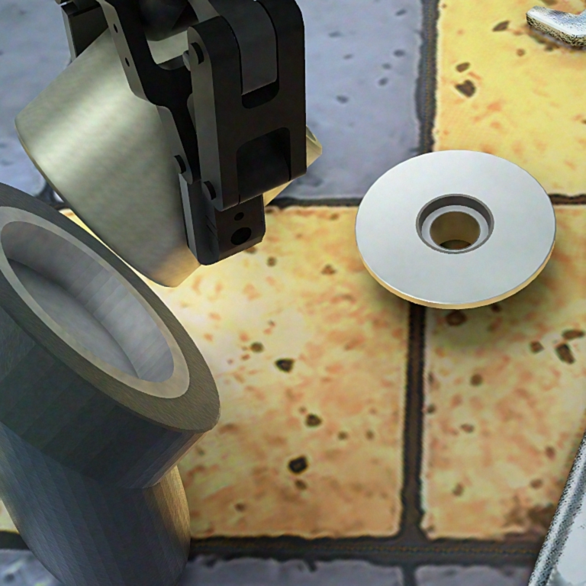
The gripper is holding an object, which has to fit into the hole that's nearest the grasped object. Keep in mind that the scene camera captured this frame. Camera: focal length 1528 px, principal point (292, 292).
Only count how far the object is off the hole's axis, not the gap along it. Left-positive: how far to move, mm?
-18.4 mm
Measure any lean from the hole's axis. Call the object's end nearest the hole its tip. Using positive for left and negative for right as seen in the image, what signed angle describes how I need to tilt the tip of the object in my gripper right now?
-4.2°
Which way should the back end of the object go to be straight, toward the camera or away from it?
Toward the camera, by 5.5°.
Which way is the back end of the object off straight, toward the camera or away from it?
Away from the camera, by 5.5°.
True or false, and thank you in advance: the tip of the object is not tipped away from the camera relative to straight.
True
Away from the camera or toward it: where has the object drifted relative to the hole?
Toward it
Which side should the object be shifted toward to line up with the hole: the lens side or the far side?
the far side
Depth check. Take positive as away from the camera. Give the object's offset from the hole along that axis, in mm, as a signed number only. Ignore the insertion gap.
-14.0
